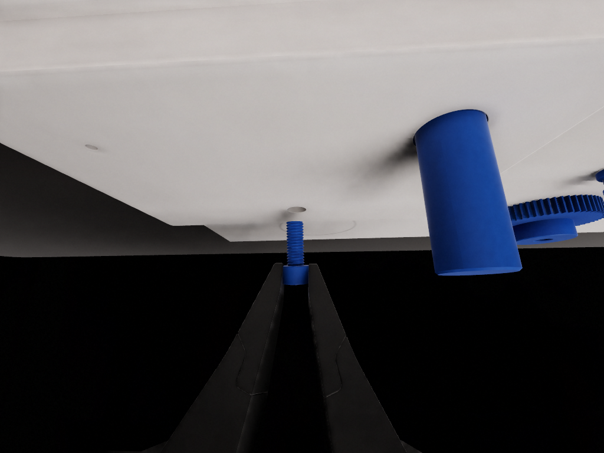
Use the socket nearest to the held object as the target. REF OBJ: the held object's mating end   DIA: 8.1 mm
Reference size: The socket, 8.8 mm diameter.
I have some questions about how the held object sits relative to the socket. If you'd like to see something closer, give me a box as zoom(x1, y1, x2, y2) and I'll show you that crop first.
zoom(220, 170, 340, 290)
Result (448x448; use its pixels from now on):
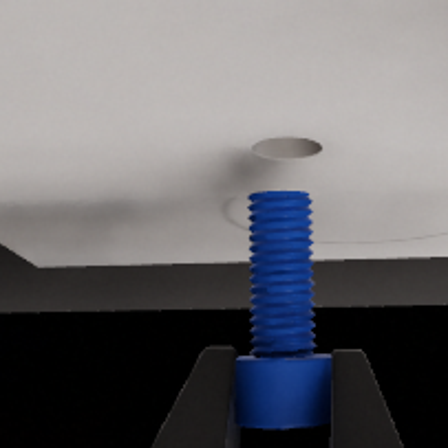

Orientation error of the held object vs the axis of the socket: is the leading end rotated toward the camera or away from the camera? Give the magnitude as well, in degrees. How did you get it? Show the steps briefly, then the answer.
If it were straight, the held object would be seen about 74° from end-on
It's seen about 83° from end-on
Its rear end leans 83 - 74 = 9° away from the camera, so its leading end points toward the camera
Answer: 9° toward

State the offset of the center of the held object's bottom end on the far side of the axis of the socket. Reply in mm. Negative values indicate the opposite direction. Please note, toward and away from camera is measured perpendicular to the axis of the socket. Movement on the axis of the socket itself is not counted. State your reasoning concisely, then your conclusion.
Leading end at (280, 194), socket at (286, 149)
Gap along the axis ≈ 7.0 mm
Pushed straight in, it lands at (279, 142)
Its miss has a component of 7.3 px toward the camera
Scale that way ≈ 2.51 px/mm
Offset = 7.3 / 2.51 = 2.9 mm
Answer: -2.9

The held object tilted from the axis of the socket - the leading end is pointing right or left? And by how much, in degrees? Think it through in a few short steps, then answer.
Leading end at (280, 194)
20 mm back along its center line: (283, 354)
If it were straight, that would be at (281, 353)
The difference has a component of 1.5 px right
At about 8.2 px/mm, that's 1.5 / 8.2 = 0.2 mm
Its rear end leans asin(0.2 / 20) = 1° that way, so its leading end points left
Answer: 1° left
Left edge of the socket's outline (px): (252, 149)
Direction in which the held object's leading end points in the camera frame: [-0.02, -0.99, 0.10]
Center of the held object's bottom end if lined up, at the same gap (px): (287, 200)
